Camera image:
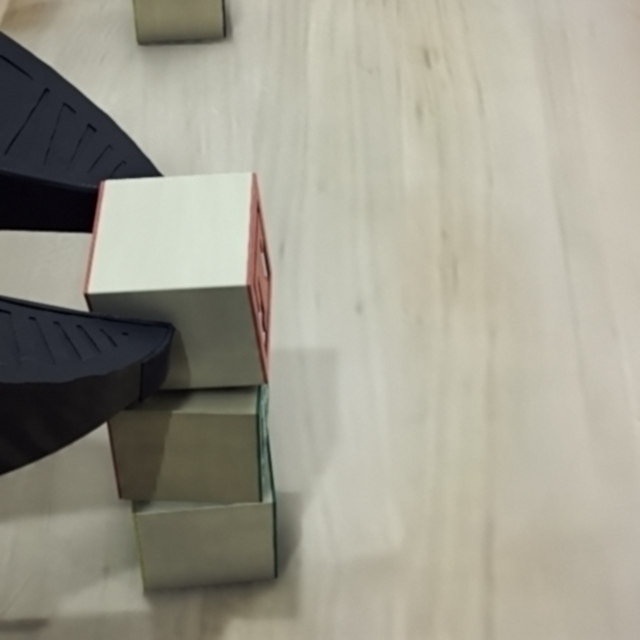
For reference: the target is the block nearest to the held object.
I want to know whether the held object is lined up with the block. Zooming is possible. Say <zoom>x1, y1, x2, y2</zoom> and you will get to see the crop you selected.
<zoom>10, 160, 340, 490</zoom>
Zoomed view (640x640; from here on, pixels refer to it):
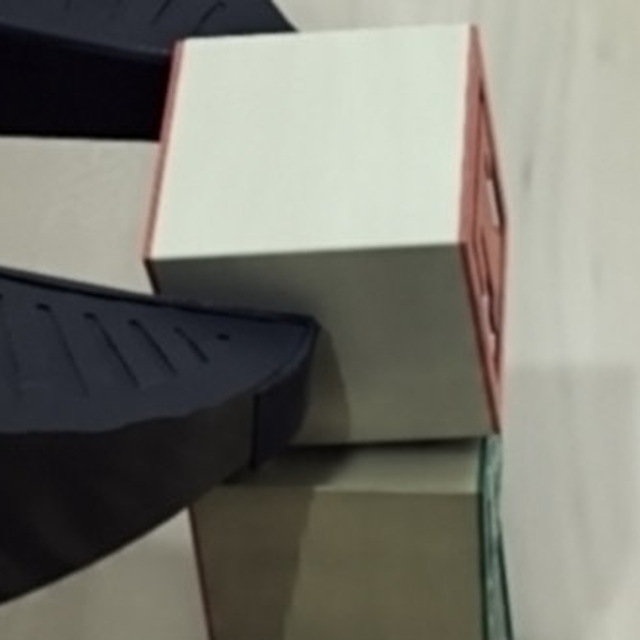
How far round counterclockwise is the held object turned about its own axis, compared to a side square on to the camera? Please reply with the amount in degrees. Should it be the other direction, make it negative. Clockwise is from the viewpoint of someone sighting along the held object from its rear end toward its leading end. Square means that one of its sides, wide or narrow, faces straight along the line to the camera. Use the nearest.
-13.7
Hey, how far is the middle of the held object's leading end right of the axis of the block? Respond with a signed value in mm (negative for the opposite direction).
2
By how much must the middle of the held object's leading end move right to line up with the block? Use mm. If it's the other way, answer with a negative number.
-2
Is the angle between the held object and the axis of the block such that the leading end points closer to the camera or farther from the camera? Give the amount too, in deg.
3.1° farther
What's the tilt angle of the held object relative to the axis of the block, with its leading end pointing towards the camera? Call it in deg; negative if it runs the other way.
-3.1
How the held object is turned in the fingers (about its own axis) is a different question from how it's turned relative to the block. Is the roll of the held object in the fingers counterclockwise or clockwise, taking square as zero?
clockwise
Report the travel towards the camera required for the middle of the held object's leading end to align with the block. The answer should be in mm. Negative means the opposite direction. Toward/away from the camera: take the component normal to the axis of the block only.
4
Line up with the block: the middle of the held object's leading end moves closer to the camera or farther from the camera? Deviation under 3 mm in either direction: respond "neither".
closer
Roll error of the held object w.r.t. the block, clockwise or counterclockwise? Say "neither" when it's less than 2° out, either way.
neither
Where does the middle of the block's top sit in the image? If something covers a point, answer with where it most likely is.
(346,380)
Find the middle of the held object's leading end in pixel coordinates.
(361,332)
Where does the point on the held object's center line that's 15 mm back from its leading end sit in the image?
(338,235)
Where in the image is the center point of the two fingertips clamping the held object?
(301,168)
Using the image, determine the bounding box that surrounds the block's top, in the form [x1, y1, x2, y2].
[180, 276, 500, 493]
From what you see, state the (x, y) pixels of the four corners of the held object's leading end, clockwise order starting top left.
(231,235), (509,221), (501,437), (203,450)
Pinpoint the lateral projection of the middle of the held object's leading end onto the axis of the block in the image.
(345,360)
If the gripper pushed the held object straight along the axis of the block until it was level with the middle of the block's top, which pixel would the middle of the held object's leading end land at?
(362,352)
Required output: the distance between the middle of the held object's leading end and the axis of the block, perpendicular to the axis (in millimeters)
4
